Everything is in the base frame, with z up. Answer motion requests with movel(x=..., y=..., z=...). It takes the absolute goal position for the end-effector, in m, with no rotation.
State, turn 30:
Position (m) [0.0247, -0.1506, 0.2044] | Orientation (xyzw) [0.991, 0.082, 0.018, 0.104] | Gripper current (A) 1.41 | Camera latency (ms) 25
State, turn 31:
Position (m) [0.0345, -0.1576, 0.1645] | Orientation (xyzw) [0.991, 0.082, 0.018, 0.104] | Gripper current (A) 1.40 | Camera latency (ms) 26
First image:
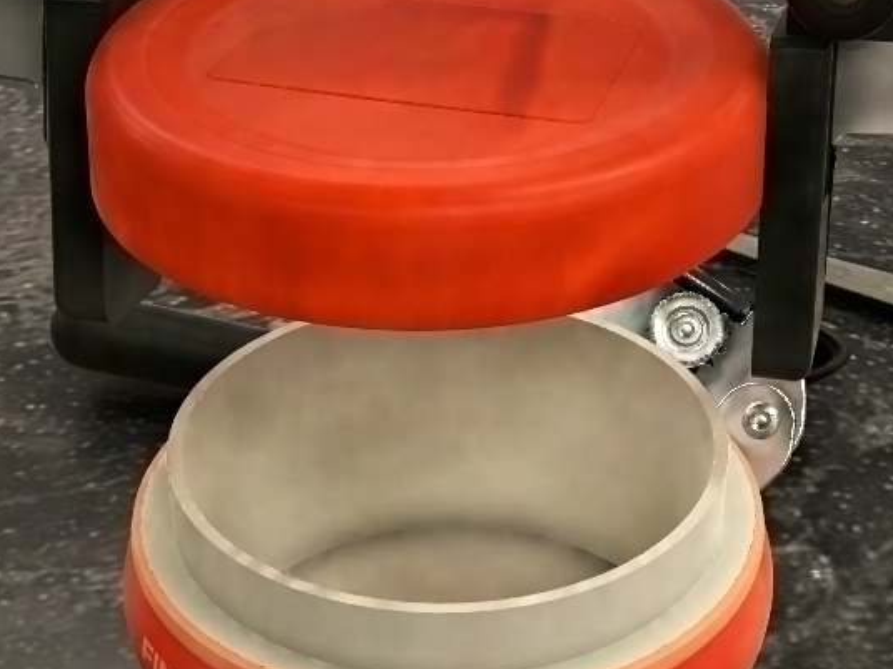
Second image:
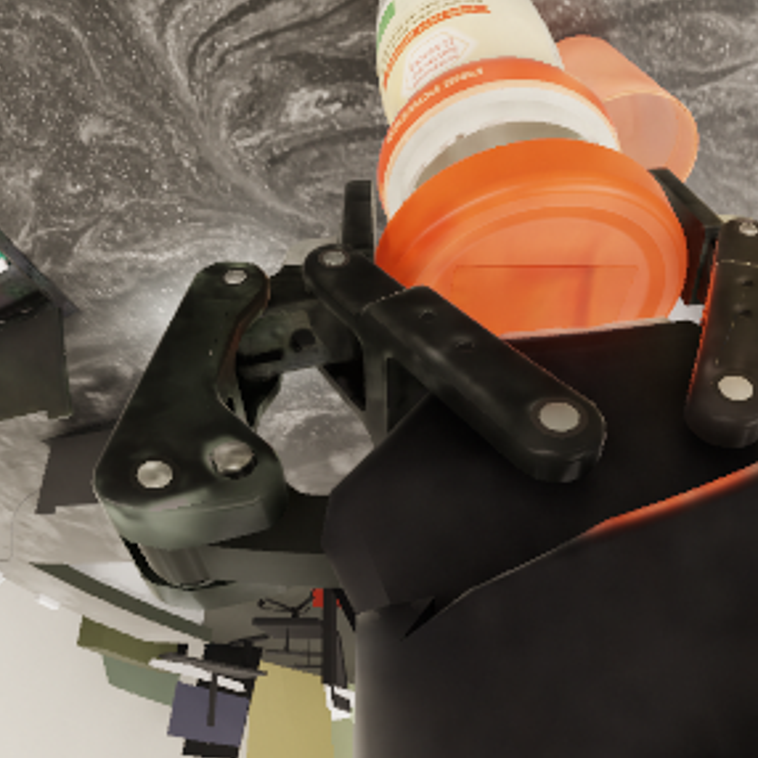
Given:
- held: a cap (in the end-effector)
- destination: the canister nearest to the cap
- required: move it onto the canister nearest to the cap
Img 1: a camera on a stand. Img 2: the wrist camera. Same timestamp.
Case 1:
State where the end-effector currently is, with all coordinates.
[0.0345, -0.1576, 0.1645]
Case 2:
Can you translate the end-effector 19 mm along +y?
movel(x=0.0345, y=-0.1386, z=0.1645)
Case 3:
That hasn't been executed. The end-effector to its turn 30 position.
movel(x=0.0247, y=-0.1506, z=0.2044)
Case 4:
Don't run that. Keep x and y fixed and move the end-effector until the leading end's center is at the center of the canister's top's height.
movel(x=0.0345, y=-0.1576, z=0.1333)
